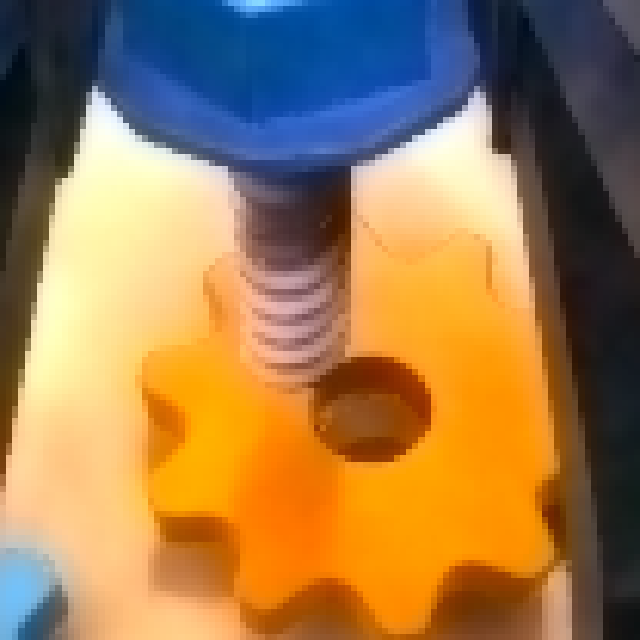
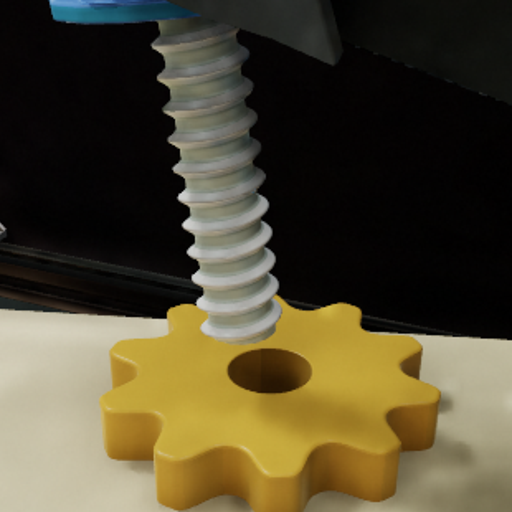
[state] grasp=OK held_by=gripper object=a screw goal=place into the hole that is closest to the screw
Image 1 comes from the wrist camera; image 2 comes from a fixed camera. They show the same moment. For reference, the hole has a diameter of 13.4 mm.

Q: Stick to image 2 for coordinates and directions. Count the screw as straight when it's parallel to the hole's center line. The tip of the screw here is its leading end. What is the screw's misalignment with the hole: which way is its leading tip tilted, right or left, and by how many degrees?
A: Right, 8 degrees

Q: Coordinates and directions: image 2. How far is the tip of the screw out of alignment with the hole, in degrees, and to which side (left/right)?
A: 8 degrees, right

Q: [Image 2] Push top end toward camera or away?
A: toward

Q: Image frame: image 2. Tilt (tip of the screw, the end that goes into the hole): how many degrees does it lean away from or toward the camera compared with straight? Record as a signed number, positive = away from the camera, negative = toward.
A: -3°

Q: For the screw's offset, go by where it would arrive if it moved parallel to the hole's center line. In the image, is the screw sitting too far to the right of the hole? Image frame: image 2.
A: No

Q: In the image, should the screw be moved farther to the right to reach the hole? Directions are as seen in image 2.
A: Yes

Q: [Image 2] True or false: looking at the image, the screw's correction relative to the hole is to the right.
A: True

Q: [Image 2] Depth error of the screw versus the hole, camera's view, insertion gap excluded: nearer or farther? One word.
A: nearer

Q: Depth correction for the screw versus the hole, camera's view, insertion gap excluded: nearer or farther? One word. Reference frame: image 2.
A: farther
